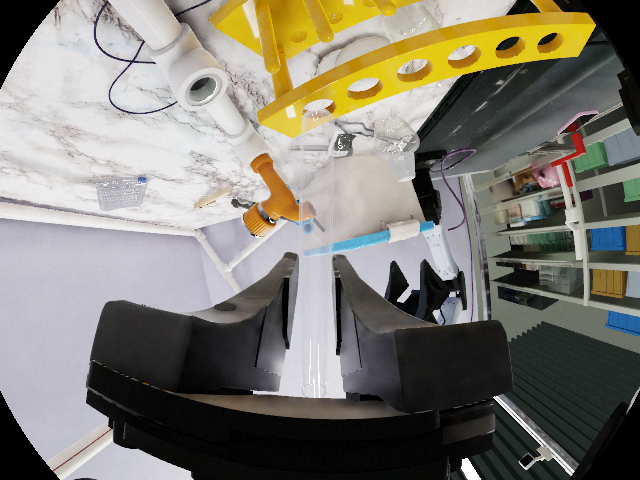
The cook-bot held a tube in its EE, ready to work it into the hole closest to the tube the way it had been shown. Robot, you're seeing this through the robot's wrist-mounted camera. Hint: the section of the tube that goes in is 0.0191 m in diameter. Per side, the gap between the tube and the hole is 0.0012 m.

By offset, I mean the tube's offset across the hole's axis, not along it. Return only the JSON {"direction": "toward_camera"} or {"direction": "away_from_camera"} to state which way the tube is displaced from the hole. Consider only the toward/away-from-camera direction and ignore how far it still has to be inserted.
{"direction": "toward_camera"}
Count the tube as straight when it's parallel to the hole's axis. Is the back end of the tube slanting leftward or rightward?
It slants leftward.
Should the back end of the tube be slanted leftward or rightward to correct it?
It should be slanted rightward.
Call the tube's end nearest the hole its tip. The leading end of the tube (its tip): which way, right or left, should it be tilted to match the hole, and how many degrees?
Left, 15°
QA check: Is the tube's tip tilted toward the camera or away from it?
The tip is tilted 12° toward the camera.
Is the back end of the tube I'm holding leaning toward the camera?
No.
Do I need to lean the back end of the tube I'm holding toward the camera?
Yes.
